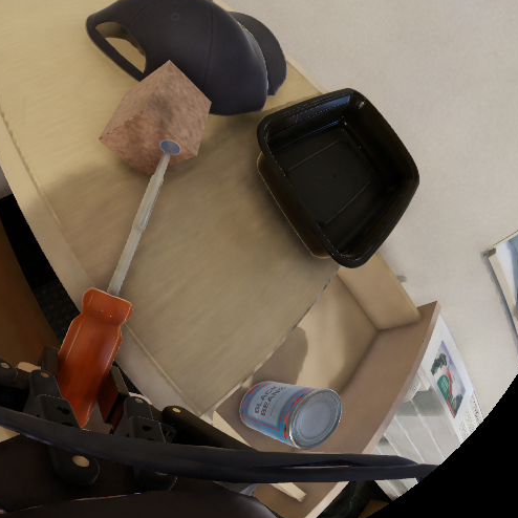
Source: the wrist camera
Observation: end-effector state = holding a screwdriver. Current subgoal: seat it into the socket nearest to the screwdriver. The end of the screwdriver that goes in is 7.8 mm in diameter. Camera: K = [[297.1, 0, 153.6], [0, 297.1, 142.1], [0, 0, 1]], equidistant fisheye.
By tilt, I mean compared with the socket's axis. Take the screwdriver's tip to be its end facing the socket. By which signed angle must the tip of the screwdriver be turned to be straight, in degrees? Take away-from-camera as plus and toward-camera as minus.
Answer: +9°
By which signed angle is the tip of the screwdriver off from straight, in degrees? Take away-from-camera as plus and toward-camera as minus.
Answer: -9°
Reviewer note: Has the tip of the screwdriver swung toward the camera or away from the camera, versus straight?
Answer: The tip has swung 9° toward the camera.
